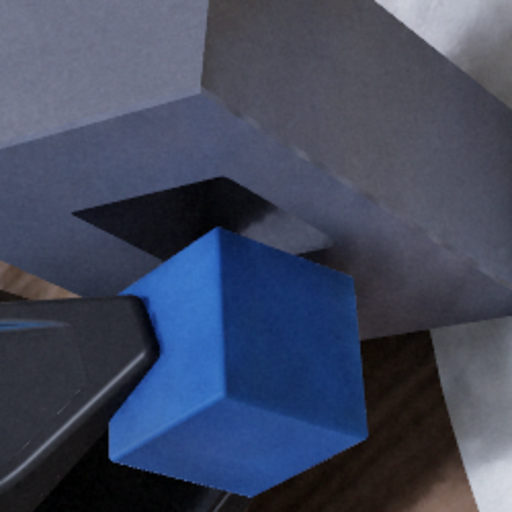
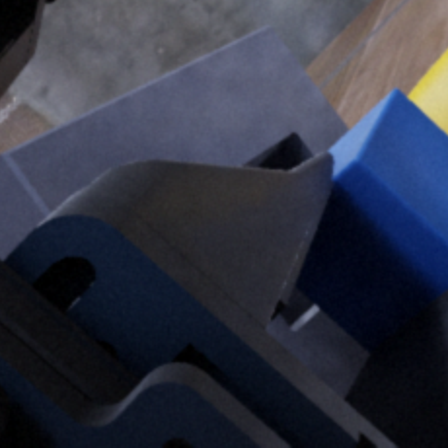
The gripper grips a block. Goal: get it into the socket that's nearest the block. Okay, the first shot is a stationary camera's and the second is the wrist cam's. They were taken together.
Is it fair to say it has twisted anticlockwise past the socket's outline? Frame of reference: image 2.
Yes
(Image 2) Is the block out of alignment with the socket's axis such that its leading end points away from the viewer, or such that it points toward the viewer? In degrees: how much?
11° toward
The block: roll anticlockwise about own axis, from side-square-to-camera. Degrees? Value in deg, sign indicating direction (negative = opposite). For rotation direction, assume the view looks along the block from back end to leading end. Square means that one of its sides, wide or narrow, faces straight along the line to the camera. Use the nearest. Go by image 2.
14
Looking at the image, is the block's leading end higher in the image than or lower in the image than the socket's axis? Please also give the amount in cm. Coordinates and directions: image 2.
0.9 cm lower
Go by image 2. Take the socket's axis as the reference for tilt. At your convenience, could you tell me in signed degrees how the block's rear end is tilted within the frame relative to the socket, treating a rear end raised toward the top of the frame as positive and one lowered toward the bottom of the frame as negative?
+3°
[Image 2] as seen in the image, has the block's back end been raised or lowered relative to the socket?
it's been raised.
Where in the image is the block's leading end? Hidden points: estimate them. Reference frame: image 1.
(231, 286)
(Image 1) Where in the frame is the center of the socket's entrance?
(207, 229)
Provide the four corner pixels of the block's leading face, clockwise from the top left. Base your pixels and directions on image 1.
(108, 298), (216, 223), (355, 275), (244, 342)
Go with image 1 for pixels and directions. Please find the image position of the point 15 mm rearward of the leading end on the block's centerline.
(235, 380)
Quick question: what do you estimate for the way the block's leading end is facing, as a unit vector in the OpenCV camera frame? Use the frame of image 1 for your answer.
[-0.06, -0.83, 0.56]
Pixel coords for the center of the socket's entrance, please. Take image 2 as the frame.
(294, 224)
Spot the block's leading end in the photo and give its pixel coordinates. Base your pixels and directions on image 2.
(336, 258)
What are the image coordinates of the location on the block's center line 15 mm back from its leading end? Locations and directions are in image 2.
(392, 209)
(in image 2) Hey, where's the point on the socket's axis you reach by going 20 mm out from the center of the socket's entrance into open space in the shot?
(359, 172)
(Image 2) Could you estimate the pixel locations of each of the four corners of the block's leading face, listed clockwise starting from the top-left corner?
(305, 171), (407, 264), (371, 357), (253, 252)
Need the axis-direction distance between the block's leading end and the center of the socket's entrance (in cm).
0.5
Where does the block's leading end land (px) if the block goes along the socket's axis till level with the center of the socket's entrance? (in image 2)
(318, 271)
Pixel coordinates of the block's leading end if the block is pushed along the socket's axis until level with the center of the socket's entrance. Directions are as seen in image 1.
(234, 251)
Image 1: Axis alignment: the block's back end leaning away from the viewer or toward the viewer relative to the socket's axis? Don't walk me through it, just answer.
Toward
